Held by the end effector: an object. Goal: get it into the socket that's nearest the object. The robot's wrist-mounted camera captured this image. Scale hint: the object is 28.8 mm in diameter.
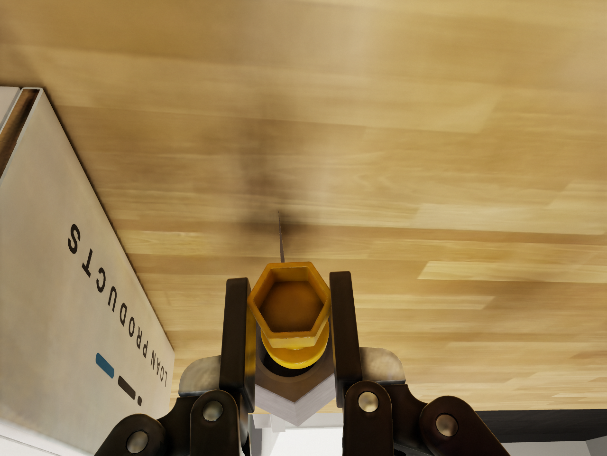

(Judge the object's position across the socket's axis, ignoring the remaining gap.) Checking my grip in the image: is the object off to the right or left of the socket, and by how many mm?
Right, 3.4 mm

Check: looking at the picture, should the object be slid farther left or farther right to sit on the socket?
Farther left

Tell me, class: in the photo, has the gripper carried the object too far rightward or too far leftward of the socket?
It has carried it too far rightward.

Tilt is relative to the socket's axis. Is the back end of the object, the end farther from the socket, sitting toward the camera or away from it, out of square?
Toward the camera

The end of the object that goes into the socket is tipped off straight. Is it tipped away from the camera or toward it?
away

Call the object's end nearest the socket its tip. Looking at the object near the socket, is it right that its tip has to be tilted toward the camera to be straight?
Yes

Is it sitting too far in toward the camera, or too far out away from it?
Too far out away from it

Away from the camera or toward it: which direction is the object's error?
Away from the camera.
